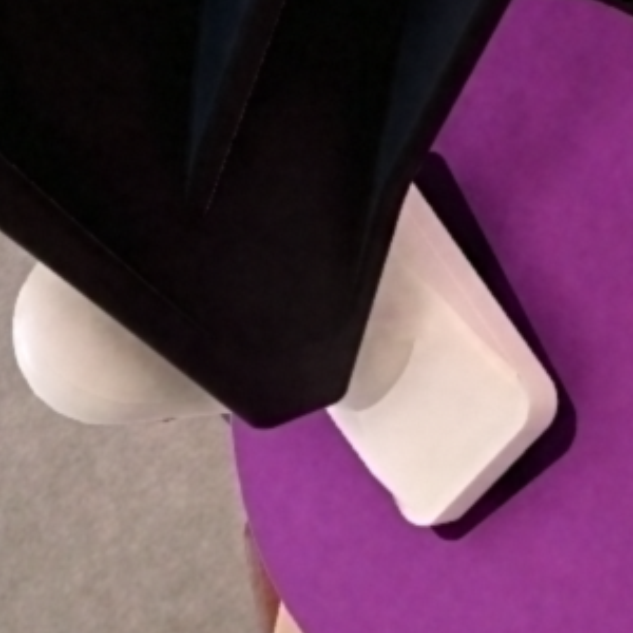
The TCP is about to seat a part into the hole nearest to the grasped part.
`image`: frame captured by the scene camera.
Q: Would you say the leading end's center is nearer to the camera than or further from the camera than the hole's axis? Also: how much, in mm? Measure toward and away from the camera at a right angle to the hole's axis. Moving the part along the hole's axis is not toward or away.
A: Nearer, 0.1 mm
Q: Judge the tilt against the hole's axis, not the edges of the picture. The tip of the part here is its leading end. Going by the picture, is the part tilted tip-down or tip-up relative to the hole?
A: tip-up
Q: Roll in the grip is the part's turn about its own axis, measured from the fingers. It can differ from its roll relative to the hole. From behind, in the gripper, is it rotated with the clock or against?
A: with
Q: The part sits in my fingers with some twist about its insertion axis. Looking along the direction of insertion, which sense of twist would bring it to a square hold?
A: Counterclockwise
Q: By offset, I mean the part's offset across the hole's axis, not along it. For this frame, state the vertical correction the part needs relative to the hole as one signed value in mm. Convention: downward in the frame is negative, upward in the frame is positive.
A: -1.1 mm
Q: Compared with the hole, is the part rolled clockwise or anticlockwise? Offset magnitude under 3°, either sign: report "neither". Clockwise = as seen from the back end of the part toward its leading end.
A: Anticlockwise
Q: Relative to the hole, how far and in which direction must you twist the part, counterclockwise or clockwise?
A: Twist it 3.9° clockwise.
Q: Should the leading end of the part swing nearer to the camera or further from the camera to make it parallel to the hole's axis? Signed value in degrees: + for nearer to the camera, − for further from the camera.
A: +3.1
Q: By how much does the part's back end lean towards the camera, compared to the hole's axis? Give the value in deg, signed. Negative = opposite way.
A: +3.1
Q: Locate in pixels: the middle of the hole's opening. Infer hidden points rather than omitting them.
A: x=437, y=335
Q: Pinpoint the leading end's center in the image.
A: x=411, y=322
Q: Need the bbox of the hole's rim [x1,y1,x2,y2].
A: [323, 138, 589, 554]
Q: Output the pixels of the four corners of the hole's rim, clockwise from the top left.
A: x=433, y=138, x=589, y=434, x=441, y=554, x=323, y=260
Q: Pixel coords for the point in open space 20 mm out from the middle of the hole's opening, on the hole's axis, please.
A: x=324, y=316
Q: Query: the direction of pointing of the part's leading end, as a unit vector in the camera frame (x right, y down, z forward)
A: [0.70, 0.05, 0.72]
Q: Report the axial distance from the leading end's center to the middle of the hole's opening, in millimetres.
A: 5.3 mm
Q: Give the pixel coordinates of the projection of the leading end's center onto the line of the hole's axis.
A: x=409, y=330
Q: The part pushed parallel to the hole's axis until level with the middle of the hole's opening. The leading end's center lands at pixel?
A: x=439, y=327
